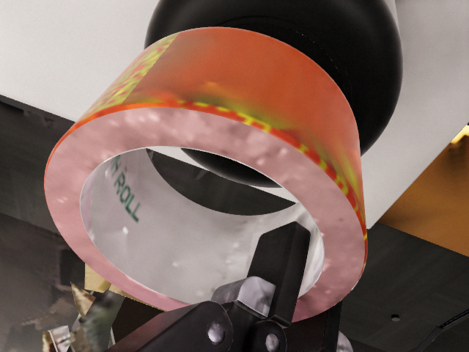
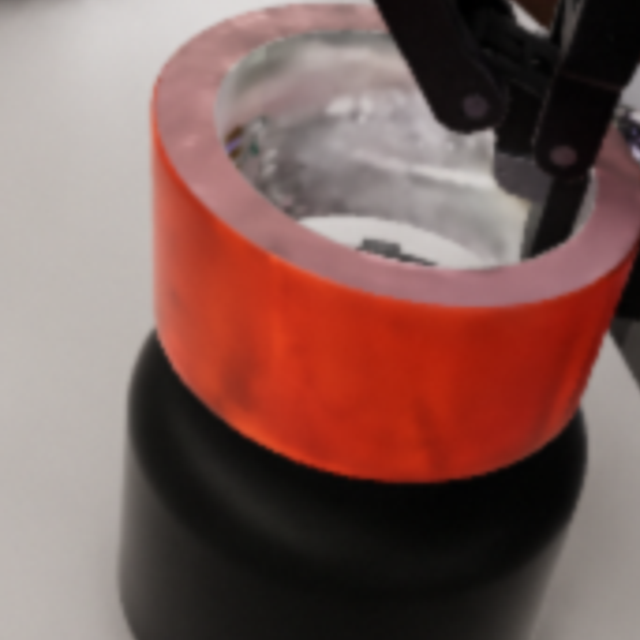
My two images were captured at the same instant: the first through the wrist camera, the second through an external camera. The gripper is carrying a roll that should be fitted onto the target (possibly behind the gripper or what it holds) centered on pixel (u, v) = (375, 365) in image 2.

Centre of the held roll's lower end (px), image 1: (230, 150)
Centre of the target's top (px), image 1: (257, 107)
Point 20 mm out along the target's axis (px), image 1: (249, 133)
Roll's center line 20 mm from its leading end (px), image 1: (219, 183)
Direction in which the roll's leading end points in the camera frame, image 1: [0.20, -0.65, 0.73]
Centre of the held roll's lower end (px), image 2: (380, 321)
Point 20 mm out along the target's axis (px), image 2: (387, 305)
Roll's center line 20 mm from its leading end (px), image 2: (393, 253)
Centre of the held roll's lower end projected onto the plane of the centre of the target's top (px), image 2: (367, 391)
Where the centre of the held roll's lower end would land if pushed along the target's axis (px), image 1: (241, 119)
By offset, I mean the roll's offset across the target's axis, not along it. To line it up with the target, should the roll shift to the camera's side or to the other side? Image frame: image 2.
the other side
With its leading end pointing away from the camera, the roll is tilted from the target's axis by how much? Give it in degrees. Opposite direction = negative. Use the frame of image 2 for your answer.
-0.6
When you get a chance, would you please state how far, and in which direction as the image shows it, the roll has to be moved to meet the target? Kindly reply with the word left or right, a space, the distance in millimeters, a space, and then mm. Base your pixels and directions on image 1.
right 5.1 mm
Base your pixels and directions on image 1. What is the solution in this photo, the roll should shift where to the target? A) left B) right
B
